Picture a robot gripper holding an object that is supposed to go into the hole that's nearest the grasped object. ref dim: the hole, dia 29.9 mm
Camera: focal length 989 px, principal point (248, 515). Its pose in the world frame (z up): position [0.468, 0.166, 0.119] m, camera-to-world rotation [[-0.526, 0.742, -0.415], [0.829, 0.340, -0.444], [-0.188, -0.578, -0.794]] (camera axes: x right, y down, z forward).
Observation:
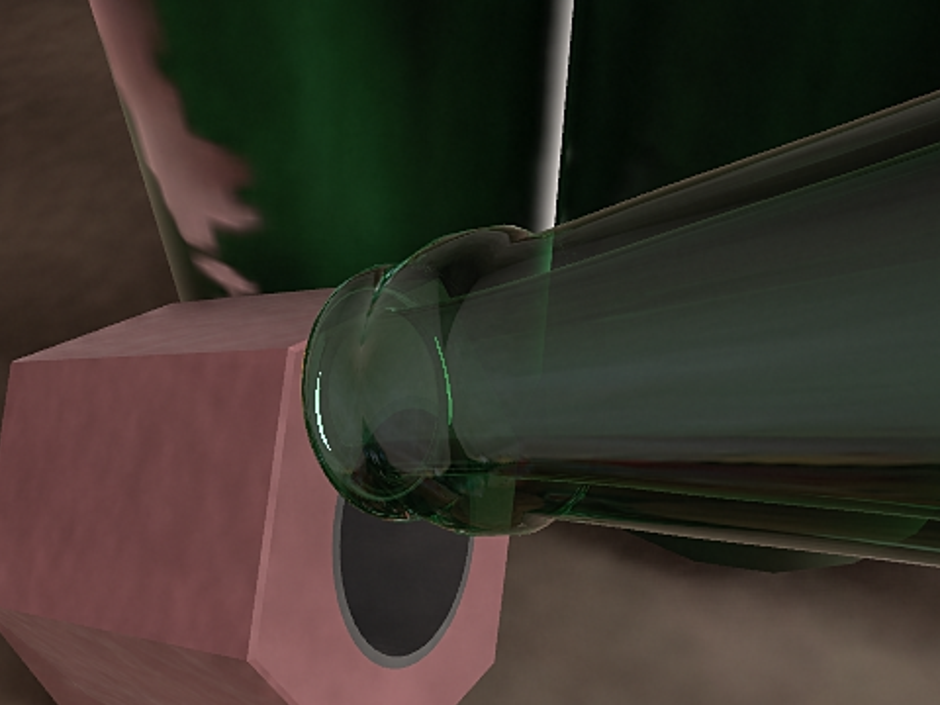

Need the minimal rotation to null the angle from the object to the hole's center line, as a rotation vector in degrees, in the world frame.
[-8, -2, 2]
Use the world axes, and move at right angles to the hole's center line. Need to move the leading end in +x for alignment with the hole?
yes
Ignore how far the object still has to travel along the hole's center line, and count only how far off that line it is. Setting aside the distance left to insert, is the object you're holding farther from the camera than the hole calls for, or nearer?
Nearer
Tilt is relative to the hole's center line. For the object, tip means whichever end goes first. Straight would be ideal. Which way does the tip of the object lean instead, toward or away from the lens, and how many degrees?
Away from the lens, 8°
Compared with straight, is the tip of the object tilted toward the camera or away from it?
The tip is tilted 8° away from the camera.
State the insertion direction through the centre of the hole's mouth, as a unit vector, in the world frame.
[0.08, -0.94, -0.33]
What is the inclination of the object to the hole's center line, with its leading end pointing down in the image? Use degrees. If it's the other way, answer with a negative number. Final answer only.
4
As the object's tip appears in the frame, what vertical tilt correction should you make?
Tip tilted up
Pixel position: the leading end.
(379, 396)
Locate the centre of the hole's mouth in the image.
(411, 533)
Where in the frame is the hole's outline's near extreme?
(339, 536)
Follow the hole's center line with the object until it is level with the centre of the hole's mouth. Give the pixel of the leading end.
(352, 396)
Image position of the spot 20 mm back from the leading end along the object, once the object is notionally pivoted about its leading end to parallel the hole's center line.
(561, 394)
